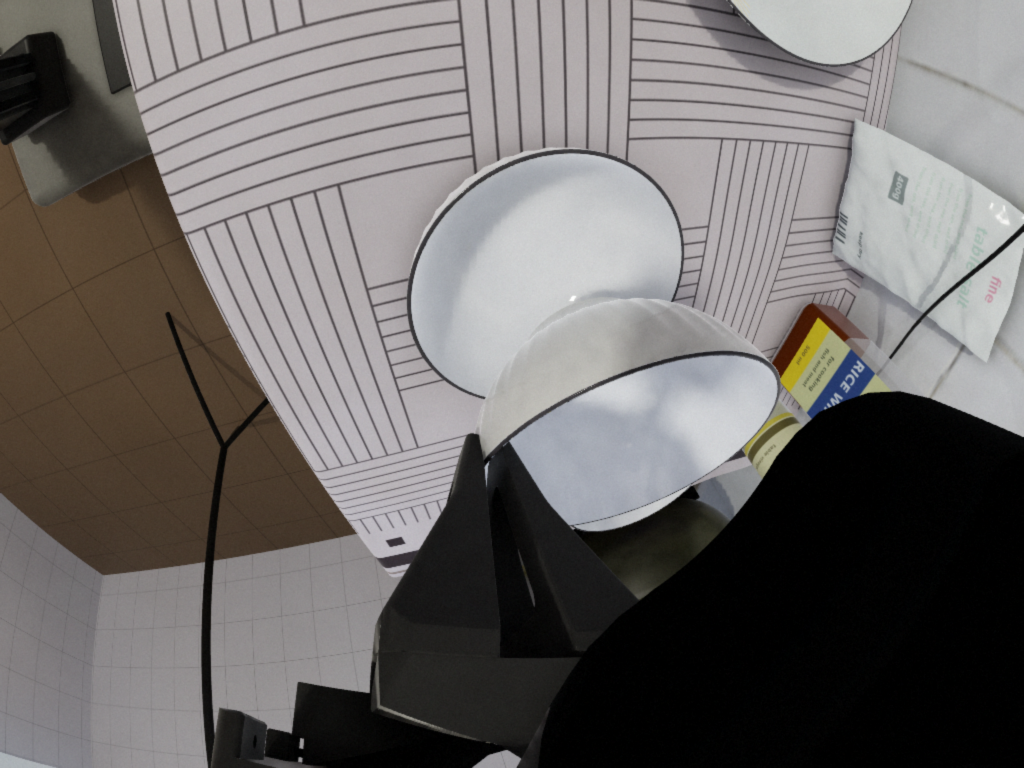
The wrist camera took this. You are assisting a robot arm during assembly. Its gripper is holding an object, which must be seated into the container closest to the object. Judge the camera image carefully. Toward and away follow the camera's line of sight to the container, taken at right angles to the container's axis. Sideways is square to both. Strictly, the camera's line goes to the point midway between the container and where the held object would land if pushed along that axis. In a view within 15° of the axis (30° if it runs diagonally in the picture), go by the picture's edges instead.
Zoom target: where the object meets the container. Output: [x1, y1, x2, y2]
[260, 100, 810, 650]
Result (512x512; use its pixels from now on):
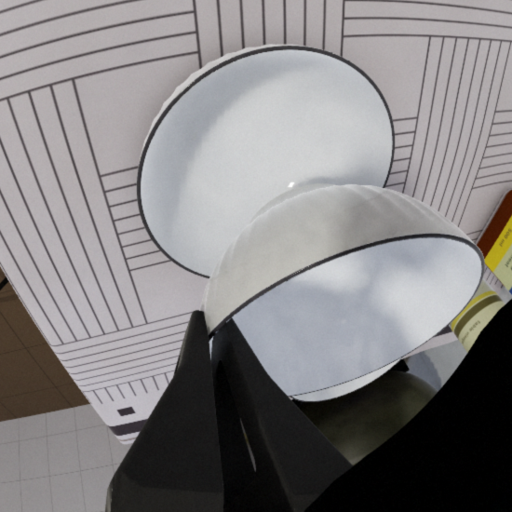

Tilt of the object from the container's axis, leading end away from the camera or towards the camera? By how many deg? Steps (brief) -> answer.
Leading end at [303, 229]
50 mm back along its center line: [344, 326]
If it were straight, that would be at [355, 312]
The difference has a component of 7.0 px away from the camera
At about 1.31 px/mm, that's 7.0 / 1.31 = 5.3 mm
Its back end leans asin(5.3 / 50) = 6° that way, so its leading end points towards the camera
So: towards, 6°

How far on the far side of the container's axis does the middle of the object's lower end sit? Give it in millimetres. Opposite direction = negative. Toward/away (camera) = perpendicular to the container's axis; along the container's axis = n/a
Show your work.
Leading end at [303, 229], container at [277, 182]
Gap along the axis ≈ 7.7 mm
Pushed straight in, it lands at [297, 218]
Its miss has a component of 41.1 px away from the camera
Scale that way ≈ 1.7 px/mm
Offset = 41.1 / 1.7 = 24.2 mm
So: 24.2

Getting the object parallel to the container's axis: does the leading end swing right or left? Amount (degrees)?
left, 7°

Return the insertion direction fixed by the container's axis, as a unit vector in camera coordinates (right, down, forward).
[-0.28, -0.67, 0.69]

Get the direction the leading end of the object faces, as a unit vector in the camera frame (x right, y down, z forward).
[-0.22, -0.78, 0.58]

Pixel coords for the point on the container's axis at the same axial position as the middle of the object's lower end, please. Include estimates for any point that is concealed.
[284, 192]
